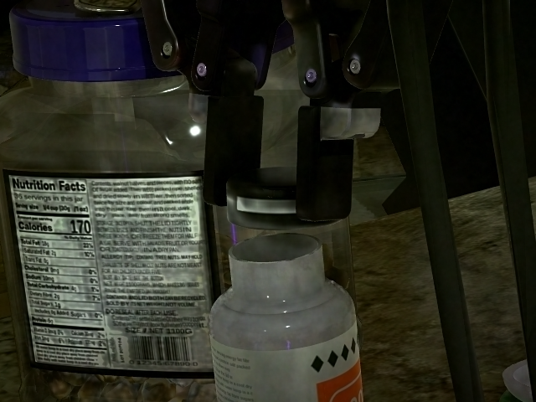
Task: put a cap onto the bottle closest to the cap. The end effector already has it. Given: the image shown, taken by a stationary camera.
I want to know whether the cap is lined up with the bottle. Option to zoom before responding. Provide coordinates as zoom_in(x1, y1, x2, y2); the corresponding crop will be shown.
zoom_in(200, 110, 430, 340)
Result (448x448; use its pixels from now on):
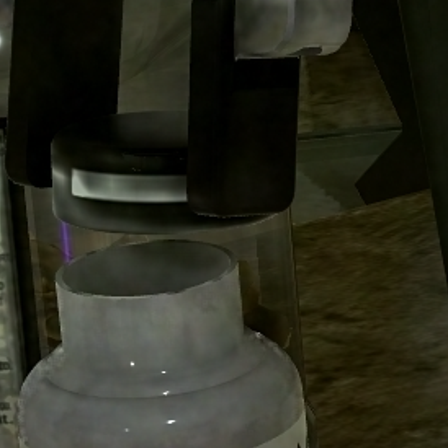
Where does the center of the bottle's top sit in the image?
[146, 268]
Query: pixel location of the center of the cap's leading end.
[167, 210]
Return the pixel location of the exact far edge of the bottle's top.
[144, 240]
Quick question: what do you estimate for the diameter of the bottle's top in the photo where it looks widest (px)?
183 px
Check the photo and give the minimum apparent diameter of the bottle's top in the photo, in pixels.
57 px
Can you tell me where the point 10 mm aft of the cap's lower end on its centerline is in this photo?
[166, 154]
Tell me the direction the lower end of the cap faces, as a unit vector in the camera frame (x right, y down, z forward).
[0.03, 0.98, 0.20]
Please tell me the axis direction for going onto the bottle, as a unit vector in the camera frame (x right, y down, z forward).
[0.10, 0.95, 0.28]
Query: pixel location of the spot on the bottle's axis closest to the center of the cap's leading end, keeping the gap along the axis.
[142, 230]
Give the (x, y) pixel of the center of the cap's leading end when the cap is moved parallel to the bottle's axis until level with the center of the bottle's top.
[171, 247]
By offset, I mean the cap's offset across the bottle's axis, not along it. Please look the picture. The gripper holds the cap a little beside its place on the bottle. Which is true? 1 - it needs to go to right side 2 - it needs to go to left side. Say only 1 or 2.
2
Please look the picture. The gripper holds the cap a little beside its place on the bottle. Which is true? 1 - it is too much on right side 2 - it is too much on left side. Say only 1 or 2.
1
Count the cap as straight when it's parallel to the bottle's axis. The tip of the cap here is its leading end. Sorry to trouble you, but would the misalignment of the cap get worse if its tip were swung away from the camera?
No
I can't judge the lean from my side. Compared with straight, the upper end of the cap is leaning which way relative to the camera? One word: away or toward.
away
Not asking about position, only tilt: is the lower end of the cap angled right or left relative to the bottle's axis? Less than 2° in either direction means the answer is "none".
left
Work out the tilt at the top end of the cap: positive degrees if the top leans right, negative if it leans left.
+4.1°
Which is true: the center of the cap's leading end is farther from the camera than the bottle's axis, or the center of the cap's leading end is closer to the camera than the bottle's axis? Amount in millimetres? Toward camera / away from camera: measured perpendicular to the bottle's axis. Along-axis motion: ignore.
farther, 10.3 mm
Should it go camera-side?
Yes.
